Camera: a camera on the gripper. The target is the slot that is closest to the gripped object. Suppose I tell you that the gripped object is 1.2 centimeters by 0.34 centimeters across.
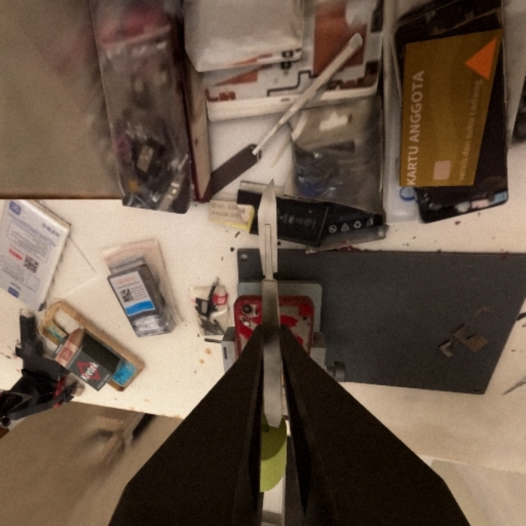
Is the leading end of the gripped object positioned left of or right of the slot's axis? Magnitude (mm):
Right, 9 mm
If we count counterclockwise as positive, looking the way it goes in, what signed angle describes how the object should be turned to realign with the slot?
9°
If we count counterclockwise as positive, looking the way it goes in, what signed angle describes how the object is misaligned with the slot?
-9°
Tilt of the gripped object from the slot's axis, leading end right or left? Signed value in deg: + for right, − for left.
+1
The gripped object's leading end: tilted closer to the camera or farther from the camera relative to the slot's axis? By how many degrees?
Closer, 1°
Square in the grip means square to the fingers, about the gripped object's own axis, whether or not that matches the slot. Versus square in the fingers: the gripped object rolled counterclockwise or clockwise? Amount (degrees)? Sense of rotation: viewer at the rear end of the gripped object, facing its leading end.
Clockwise, 14°
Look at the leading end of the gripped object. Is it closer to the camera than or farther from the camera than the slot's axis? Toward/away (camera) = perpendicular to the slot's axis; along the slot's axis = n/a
Closer
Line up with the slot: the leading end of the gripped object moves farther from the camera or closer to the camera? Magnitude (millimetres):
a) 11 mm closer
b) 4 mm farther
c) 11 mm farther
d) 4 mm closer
b
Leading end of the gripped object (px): (274, 424)
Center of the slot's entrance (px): (259, 427)
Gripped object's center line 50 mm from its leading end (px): (271, 361)
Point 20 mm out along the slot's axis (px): (259, 405)
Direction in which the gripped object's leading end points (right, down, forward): [0.04, 0.96, 0.29]
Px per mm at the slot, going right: 1.5
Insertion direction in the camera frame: [0.02, 0.95, 0.31]
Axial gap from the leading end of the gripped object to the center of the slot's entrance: 8 mm
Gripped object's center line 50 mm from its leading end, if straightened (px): (273, 362)
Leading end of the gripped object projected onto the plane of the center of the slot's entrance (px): (274, 433)
